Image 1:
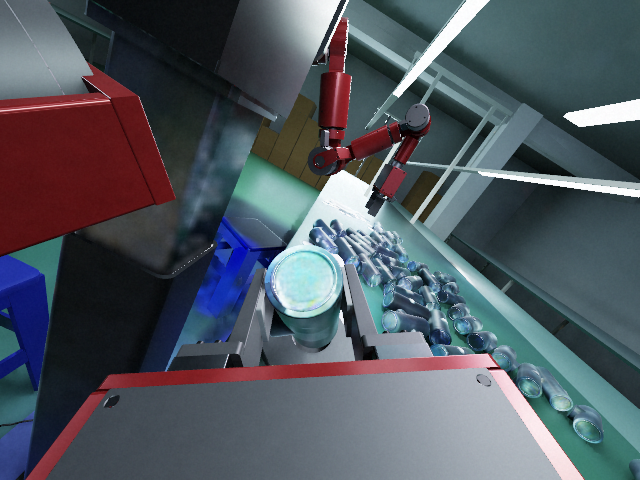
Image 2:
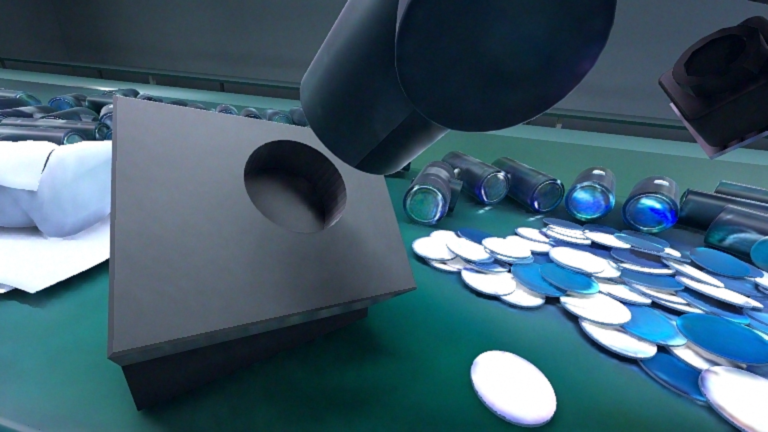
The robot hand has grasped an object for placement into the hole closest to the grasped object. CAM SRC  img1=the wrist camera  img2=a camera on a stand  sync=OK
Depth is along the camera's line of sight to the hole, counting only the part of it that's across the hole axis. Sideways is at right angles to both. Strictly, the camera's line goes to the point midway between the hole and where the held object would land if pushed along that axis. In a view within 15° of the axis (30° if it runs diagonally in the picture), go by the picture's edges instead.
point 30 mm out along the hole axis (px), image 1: (310, 322)
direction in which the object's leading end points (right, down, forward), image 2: [-0.60, 0.39, 0.70]
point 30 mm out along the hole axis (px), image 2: (326, 147)
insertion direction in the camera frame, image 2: [-0.55, 0.41, 0.73]
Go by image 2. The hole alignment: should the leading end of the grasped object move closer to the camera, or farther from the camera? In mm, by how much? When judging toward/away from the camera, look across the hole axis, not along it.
6.1 mm closer
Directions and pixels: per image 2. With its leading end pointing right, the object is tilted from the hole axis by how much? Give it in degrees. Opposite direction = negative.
-3
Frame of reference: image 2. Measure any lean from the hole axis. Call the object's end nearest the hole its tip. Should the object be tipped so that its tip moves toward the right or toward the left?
Its tip should move toward the right.
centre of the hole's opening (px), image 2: (300, 183)
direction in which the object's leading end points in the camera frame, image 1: [0.04, 0.53, 0.85]
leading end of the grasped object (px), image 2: (358, 121)
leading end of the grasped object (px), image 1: (314, 322)
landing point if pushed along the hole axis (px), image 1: (317, 334)
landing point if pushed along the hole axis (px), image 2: (312, 180)
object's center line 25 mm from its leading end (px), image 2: (401, 73)
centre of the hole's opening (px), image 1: (312, 330)
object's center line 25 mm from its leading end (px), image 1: (312, 315)
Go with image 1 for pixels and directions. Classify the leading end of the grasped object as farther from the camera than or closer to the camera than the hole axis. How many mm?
6.0 mm closer
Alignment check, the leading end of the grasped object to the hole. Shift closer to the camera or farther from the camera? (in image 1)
farther
